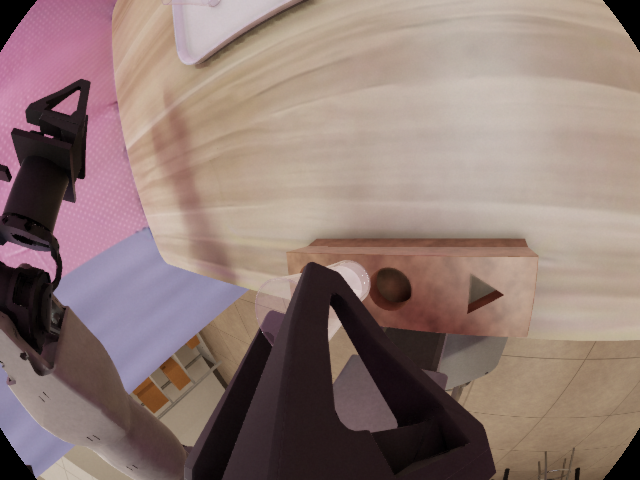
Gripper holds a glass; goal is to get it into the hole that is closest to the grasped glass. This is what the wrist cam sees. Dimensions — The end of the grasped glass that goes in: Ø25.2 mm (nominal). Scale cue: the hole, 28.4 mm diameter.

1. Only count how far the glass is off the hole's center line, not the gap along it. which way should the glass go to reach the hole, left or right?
right
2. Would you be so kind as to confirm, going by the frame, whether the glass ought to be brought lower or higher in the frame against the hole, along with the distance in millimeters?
Lower, 11 mm
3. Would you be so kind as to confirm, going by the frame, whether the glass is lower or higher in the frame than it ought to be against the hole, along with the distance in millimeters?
Higher, 11 mm
